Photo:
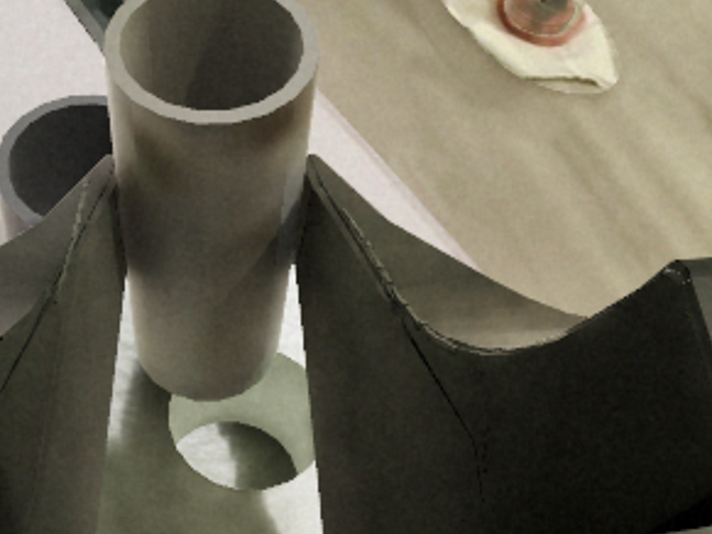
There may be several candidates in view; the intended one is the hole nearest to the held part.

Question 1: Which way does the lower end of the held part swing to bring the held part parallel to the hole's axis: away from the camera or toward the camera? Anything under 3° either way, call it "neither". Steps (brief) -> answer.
If it were straight, the held part would be seen about 29° from end-on
It's seen about 28° from end-on
Its top leans 29 - 28 = 1° toward the camera, so its lower end points away from the camera
=> neither

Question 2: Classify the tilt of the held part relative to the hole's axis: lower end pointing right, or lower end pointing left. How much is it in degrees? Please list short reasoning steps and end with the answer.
Lower end at (207, 336)
50 mm back along its center line: (210, 171)
If it were straight, that would be at (231, 167)
The difference has a component of 20.5 px left
At about 6.93 px/mm, that's 20.5 / 6.93 = 3.0 mm
Its top leans asin(3.0 / 50) = 3° that way, so its lower end points right
=> 3° right

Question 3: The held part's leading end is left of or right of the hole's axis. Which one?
left

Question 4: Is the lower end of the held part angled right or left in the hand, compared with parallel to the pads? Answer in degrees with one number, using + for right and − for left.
0

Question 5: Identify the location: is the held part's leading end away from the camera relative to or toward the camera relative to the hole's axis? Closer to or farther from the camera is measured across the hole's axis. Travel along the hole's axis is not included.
away
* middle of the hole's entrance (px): (249, 415)
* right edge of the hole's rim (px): (329, 429)
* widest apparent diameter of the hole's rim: 161 px
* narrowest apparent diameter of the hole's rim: 142 px
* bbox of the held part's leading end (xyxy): [135, 275, 278, 401]
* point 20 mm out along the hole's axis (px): (263, 366)
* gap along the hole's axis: 4.3 mm
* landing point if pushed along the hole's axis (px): (205, 347)
